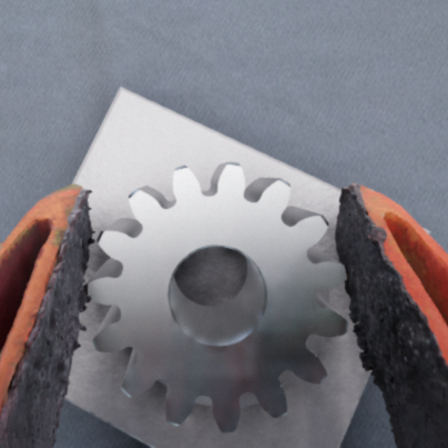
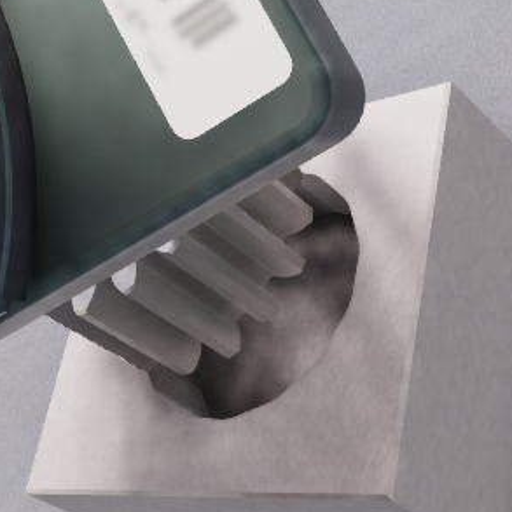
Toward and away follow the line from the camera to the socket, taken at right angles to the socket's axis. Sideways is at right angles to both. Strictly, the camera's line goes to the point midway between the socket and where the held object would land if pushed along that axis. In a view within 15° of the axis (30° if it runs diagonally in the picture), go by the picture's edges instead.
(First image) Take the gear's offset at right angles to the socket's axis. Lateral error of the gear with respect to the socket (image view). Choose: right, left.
Left
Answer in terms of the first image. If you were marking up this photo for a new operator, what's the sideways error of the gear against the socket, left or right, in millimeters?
Left, 3.0 mm
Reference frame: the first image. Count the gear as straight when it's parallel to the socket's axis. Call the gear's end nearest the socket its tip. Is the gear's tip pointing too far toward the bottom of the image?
No
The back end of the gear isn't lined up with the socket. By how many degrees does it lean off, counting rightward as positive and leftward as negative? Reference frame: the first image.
+3.2°
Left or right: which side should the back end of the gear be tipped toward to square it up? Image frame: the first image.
Left
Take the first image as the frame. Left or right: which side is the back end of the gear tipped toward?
Right
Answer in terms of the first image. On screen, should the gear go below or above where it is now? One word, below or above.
below
